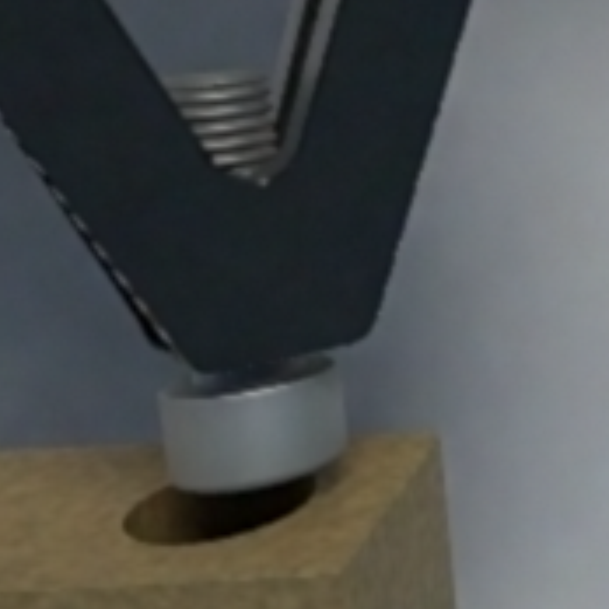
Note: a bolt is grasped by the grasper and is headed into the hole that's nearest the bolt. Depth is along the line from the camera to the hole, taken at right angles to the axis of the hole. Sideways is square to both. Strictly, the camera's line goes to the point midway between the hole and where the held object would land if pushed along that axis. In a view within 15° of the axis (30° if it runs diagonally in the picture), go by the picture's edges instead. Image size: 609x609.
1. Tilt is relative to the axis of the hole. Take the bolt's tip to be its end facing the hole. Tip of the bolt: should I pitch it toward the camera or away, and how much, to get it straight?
Away, 8°
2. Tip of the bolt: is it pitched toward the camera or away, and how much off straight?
Toward, 8°
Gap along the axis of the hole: 2.3 mm
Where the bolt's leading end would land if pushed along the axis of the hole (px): (264, 492)
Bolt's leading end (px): (261, 467)
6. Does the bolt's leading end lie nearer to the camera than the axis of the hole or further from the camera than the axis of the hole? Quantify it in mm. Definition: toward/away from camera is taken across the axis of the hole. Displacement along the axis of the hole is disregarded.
0.2 mm further
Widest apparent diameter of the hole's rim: 200 px
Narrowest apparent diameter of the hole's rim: 69 px
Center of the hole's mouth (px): (222, 502)
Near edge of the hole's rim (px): (226, 539)
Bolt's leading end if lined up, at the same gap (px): (219, 477)
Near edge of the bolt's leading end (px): (265, 488)
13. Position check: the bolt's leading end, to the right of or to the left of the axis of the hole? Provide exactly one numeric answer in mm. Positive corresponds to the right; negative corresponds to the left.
3.0
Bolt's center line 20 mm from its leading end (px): (232, 231)
